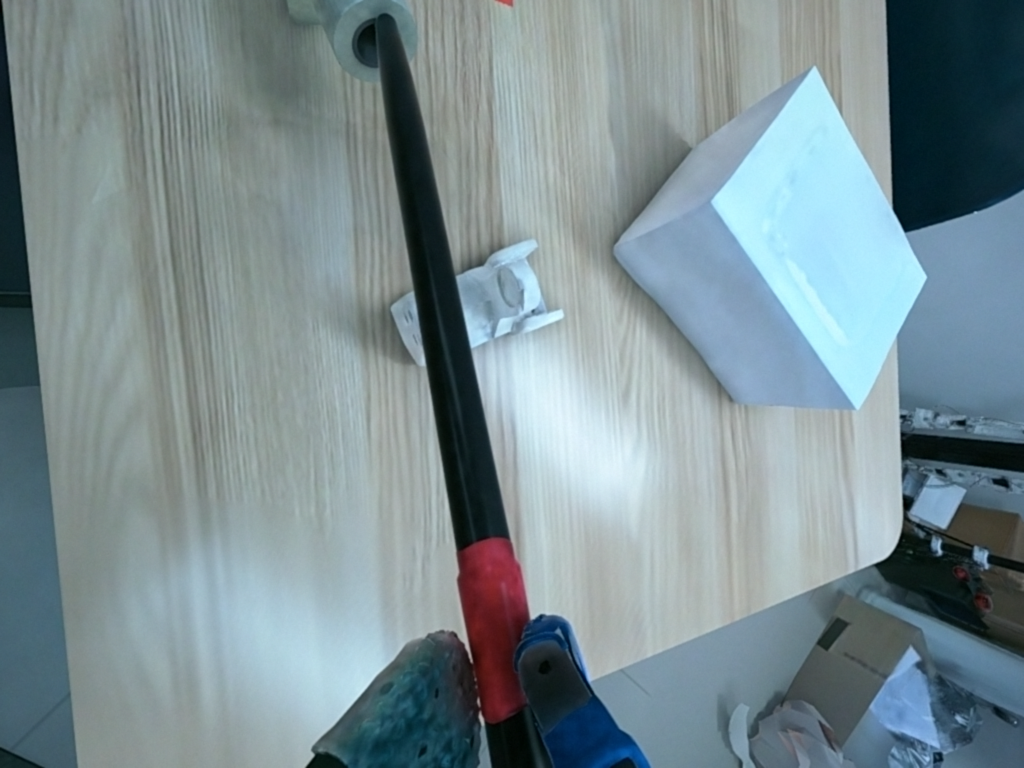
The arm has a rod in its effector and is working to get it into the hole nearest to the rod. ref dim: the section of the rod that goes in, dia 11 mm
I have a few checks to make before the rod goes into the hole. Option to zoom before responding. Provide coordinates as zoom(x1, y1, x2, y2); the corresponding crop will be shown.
zoom(330, 0, 470, 140)
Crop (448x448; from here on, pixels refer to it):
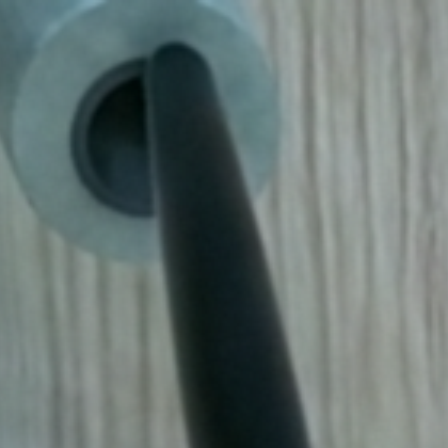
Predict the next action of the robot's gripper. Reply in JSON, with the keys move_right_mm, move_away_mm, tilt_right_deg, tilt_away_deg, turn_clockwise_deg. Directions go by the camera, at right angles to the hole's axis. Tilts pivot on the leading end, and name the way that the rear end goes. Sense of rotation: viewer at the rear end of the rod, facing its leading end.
{"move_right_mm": -6.0, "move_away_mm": 6.4, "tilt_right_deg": 9, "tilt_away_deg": 16, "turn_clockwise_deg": 0}
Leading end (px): (178, 69)
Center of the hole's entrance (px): (151, 141)
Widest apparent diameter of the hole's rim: 133 px
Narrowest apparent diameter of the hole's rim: 127 px
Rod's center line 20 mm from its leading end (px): (201, 192)
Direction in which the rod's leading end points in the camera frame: [-0.22, -0.92, 0.31]
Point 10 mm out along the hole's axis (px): (185, 218)
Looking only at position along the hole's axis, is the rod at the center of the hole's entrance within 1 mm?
Yes
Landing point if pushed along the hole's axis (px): (176, 65)
